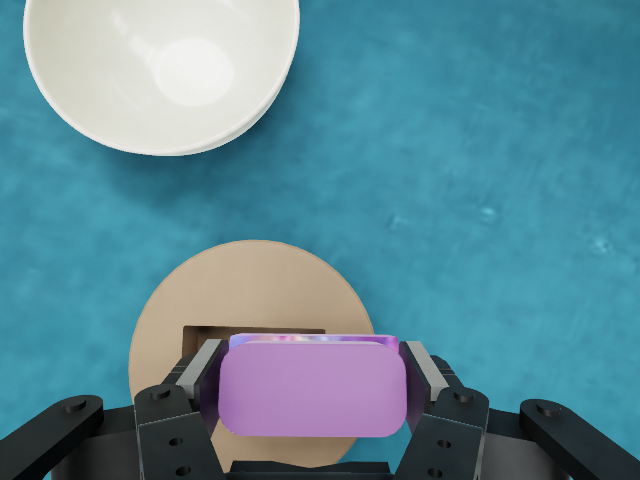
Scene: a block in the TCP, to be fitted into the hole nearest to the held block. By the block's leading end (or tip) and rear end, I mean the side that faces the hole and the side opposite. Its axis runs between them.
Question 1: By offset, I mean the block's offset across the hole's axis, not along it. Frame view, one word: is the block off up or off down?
down
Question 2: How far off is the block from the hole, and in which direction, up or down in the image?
1 mm down
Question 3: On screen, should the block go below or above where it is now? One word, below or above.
above
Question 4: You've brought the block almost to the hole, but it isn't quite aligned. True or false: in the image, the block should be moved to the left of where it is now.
True
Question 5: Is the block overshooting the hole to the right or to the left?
right
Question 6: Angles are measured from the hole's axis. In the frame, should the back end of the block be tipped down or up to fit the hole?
down
